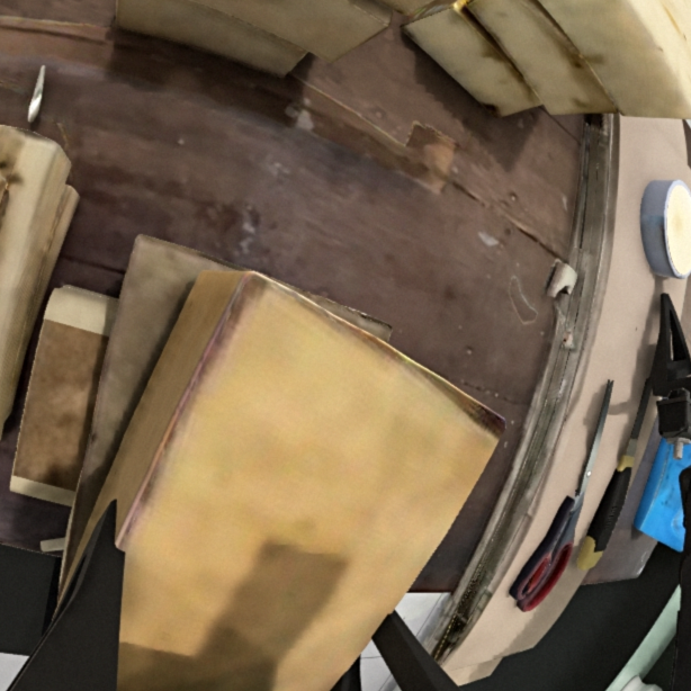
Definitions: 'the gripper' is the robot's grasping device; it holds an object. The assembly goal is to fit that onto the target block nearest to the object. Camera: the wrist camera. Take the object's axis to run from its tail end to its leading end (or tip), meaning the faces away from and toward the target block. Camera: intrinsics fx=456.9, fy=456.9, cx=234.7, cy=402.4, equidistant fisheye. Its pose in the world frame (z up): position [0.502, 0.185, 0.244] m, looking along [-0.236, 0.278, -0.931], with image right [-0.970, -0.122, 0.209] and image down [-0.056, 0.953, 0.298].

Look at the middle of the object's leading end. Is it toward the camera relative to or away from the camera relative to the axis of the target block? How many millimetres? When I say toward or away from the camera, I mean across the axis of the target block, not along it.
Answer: 7.2 mm away
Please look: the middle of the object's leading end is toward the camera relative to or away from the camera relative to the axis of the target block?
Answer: Away
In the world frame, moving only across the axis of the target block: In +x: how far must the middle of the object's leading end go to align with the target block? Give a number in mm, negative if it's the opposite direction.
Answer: +4.3
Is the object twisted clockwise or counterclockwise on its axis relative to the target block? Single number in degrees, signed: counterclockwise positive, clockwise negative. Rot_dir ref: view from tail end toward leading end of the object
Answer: -8
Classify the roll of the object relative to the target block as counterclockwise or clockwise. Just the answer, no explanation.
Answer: Clockwise
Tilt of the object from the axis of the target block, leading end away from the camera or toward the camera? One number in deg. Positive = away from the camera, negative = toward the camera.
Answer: 0
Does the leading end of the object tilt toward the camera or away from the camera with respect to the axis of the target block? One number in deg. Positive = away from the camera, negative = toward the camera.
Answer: 0
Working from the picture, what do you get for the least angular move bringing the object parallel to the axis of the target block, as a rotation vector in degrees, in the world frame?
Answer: [-1, 2, 0]
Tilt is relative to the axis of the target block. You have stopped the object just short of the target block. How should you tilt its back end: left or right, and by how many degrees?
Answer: Left, 2°
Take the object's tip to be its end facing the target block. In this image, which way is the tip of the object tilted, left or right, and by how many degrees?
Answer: Left, 2 degrees
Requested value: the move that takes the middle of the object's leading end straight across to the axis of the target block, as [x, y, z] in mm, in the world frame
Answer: [4.3, -6.0, 0.0]
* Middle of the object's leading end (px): [225, 512]
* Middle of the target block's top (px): [208, 480]
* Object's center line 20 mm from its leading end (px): [240, 545]
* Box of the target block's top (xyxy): [46, 231, 395, 636]
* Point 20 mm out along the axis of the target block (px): [218, 508]
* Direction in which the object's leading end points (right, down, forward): [-0.25, -0.28, 0.93]
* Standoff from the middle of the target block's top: 12.5 mm
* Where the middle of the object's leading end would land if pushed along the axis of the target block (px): [218, 495]
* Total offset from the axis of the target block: 7.4 mm
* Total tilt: 2°
